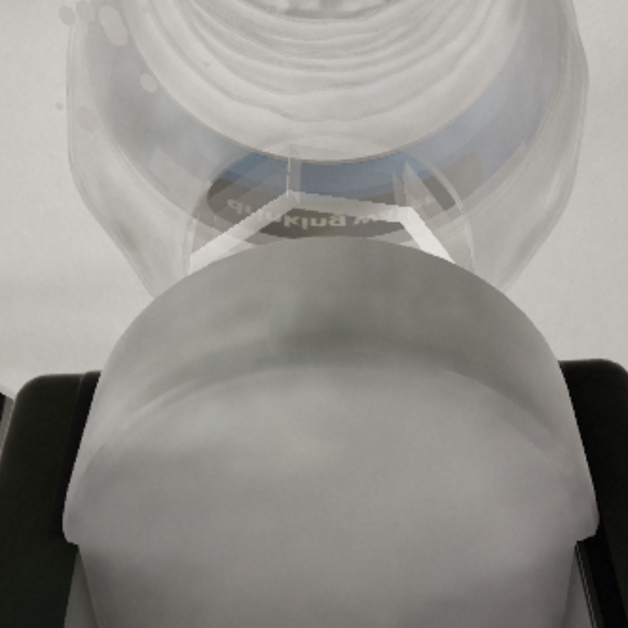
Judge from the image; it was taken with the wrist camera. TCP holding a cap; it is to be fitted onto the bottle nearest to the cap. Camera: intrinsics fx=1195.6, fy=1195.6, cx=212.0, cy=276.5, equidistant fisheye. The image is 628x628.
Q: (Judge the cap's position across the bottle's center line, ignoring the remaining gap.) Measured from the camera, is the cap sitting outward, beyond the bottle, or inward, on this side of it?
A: Inward
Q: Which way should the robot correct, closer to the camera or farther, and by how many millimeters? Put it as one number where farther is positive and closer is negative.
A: +5.3 mm
